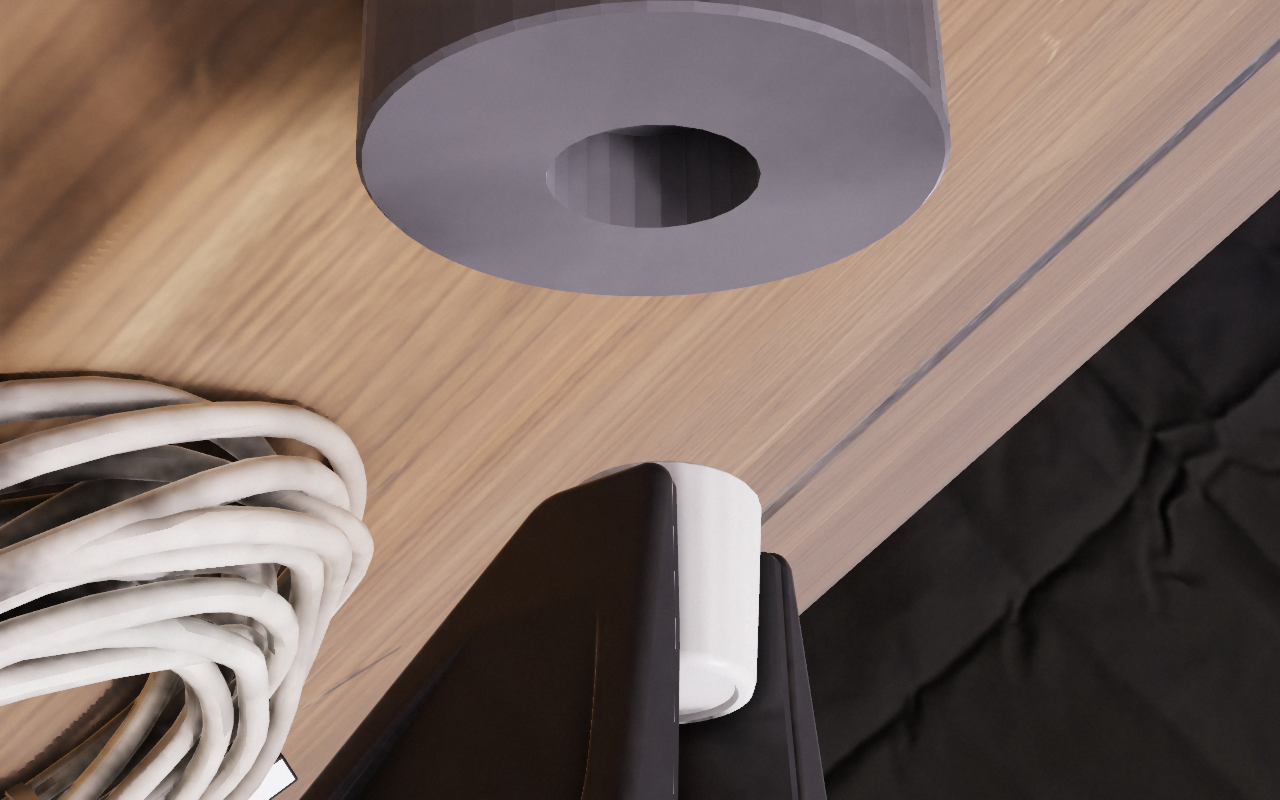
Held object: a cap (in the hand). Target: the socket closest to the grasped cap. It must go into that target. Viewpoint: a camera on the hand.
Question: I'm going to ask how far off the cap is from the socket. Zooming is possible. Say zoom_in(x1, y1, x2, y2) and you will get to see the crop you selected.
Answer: zoom_in(260, 40, 1020, 800)
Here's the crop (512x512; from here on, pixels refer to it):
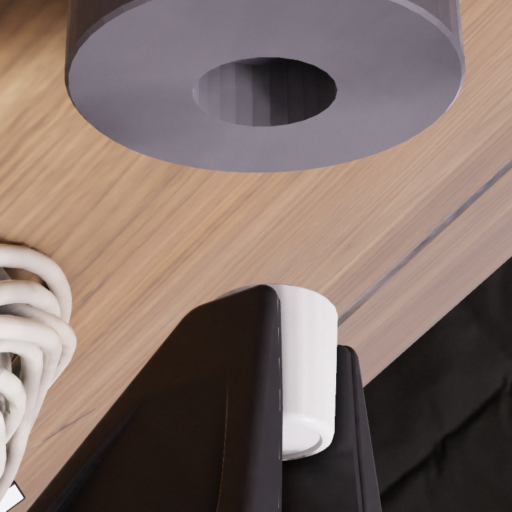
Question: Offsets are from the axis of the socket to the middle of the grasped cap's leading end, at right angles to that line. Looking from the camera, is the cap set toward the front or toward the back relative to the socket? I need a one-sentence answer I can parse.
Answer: It is set toward the back.
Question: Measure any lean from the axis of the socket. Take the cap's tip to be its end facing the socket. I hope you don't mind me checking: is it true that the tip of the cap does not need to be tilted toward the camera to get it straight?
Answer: No
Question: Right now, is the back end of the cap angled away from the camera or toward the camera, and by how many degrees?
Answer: Toward the camera, 12.8 degrees
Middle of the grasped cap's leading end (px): (270,315)
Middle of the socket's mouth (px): (264,94)
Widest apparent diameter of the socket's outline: 144 px
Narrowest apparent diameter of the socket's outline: 69 px
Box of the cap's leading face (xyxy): [203, 281, 337, 345]
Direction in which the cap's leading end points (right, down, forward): [-0.01, -0.84, 0.54]
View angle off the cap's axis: 61.5°
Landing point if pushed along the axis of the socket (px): (265,99)
